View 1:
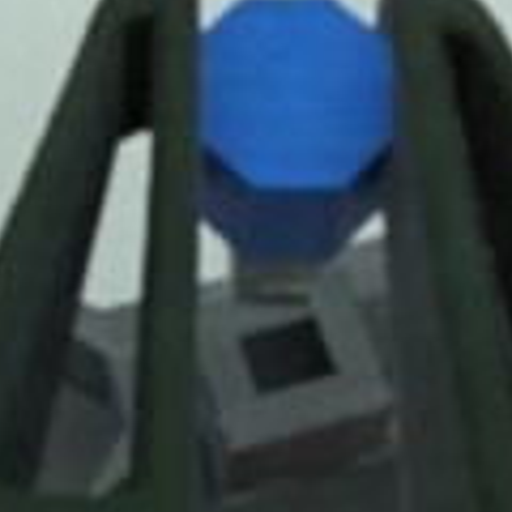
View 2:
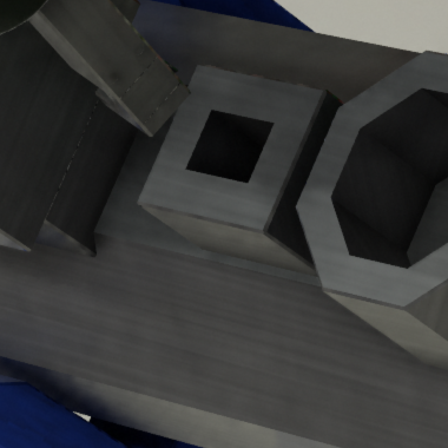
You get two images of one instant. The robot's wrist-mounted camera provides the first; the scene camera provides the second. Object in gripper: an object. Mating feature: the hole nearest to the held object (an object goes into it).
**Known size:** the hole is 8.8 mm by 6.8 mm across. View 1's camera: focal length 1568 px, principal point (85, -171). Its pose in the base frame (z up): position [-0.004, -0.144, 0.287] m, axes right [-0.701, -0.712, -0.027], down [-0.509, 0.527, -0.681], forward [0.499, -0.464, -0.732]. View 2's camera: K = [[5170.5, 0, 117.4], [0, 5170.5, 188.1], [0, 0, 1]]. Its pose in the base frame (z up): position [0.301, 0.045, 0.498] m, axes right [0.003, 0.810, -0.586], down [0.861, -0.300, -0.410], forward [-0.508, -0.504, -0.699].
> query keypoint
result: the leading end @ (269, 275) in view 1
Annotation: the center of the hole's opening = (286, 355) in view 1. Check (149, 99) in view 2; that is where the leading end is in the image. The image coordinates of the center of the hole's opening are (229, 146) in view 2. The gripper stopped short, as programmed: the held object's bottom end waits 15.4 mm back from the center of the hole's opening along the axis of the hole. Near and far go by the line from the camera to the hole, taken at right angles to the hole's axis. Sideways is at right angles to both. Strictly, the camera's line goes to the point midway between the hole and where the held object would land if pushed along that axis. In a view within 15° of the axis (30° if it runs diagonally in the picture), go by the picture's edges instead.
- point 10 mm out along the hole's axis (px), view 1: (293, 310)
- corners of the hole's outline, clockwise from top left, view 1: (235, 335), (315, 314), (339, 374), (257, 397)
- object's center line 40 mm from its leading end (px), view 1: (290, 99)
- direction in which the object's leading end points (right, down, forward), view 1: [0.06, 0.56, 0.82]
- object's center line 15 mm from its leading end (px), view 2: (74, 16)
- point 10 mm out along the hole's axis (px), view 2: (171, 104)
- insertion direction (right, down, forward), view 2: [0.59, 0.41, 0.70]
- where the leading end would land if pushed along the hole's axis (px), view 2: (239, 164)
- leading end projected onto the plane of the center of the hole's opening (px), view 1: (260, 345)
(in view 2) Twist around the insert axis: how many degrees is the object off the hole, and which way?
16.5°, clockwise
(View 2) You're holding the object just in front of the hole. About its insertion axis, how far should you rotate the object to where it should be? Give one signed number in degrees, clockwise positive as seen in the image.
-16.5°
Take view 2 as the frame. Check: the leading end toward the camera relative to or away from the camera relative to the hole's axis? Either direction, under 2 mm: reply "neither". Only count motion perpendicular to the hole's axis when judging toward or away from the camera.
toward
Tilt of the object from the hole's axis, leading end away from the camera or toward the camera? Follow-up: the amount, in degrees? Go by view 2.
away, 1.4 degrees
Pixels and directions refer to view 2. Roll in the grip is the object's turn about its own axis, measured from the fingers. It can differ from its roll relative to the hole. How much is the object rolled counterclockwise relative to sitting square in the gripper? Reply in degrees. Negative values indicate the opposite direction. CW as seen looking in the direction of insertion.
+2.8
